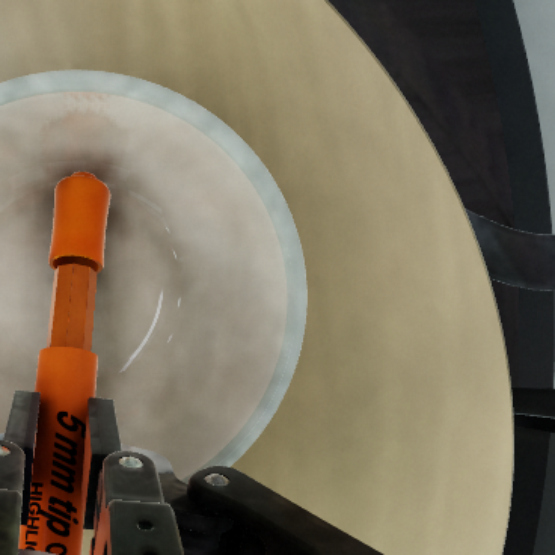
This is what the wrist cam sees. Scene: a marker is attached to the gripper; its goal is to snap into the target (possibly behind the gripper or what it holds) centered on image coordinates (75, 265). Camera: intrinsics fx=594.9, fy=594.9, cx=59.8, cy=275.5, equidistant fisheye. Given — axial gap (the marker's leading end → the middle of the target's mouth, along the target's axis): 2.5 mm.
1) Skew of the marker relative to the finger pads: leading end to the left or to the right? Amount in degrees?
0°
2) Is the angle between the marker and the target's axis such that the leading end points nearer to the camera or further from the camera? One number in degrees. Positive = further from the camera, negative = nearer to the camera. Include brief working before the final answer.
If it were straight, the marker would be seen about 67° from end-on
It's seen about 66° from end-on
Its rear end leans 67 - 66 = 1° nearer to the camera, so its leading end points further from the camera
So: 1
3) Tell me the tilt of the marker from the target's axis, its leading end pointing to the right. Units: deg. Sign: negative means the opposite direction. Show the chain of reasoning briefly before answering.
Leading end at (75, 272)
50 mm back along its center line: (60, 431)
If it were straight, that would be at (59, 431)
The difference has a component of 0.9 px to the right
At about 3.47 px/mm, that's 0.9 / 3.47 = 0.3 mm
Its rear end leans asin(0.3 / 50) = 0° that way
So: 0
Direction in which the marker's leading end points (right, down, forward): [0.09, -0.92, 0.39]
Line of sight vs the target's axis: 66°
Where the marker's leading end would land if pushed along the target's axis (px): (76, 265)
